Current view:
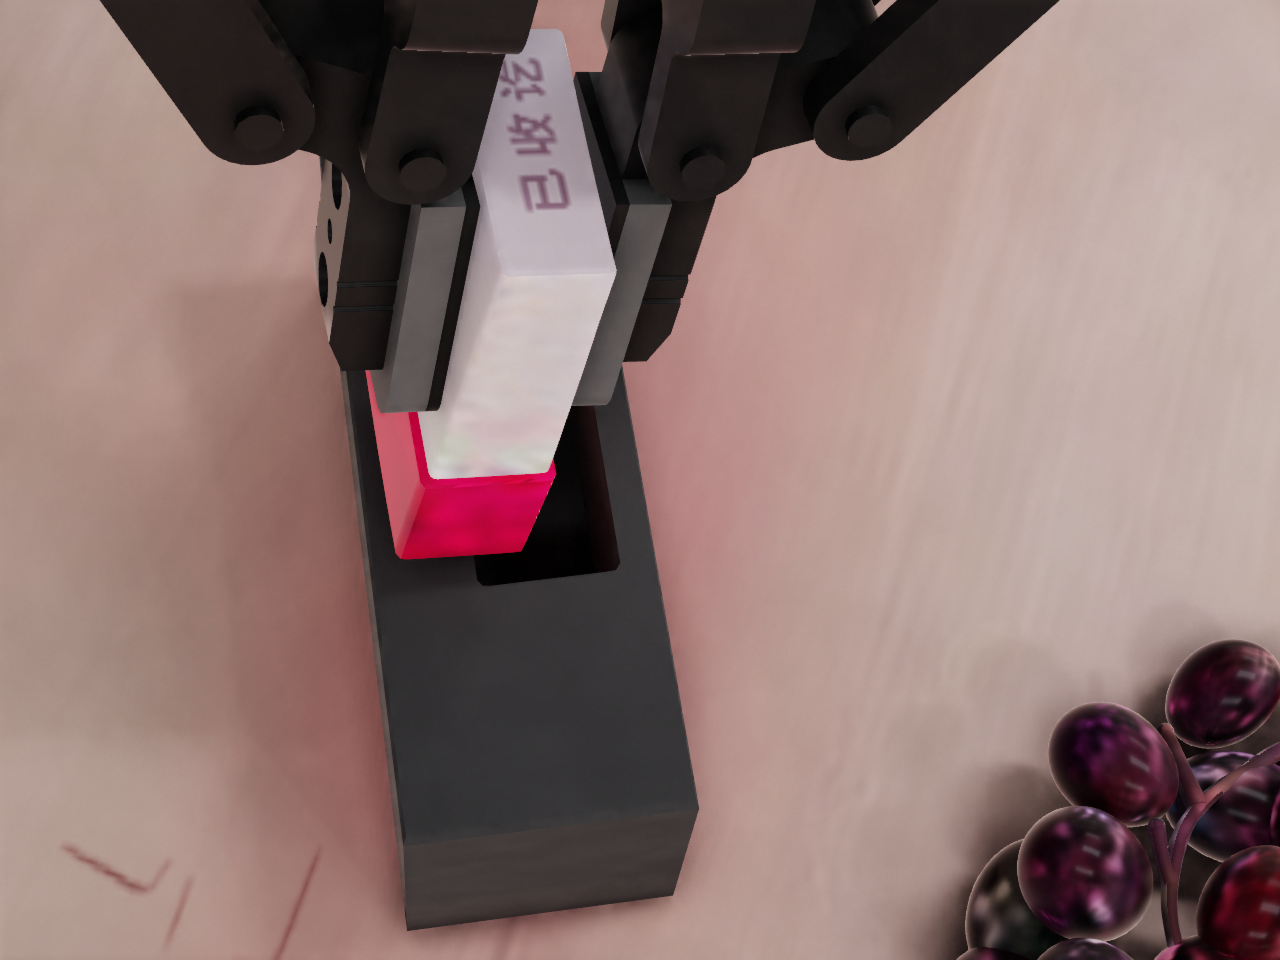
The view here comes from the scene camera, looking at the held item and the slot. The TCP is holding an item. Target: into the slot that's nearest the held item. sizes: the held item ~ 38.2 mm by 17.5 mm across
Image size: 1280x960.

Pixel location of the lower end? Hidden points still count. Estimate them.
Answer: [438, 430]

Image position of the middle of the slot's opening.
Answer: [529, 445]

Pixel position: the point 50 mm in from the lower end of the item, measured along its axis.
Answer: [510, 225]

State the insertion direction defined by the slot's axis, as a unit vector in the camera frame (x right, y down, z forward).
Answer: [-0.07, 0.43, 0.90]

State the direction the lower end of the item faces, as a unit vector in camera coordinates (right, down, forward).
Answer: [-0.24, 0.46, 0.85]

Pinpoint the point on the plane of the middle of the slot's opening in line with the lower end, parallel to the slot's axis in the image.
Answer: [438, 459]

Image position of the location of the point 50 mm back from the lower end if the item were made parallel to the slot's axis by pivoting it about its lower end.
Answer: [438, 235]

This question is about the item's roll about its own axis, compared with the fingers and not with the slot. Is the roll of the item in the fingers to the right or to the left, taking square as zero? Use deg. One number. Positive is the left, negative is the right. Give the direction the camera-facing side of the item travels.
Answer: -1

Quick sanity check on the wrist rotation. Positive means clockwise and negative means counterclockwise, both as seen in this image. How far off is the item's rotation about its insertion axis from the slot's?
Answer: -2°

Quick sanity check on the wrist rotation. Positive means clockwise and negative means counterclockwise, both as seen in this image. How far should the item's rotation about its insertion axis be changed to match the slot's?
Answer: 2°

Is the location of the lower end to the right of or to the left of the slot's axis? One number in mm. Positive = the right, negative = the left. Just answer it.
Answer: -12

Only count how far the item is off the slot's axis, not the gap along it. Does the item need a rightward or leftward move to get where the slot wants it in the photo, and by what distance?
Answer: Rightward, 12 mm

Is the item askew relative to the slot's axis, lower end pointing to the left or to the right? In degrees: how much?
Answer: Left, 10°

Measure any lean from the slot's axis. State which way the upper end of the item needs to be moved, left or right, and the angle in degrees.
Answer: Left, 10 degrees

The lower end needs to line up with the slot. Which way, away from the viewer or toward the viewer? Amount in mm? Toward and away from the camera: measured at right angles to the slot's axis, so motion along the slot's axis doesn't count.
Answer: Away, 3 mm

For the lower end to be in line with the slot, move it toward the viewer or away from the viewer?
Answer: Away

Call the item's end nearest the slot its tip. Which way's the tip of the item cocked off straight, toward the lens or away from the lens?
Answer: Toward

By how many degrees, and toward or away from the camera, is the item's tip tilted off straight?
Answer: 3 degrees, toward the camera.
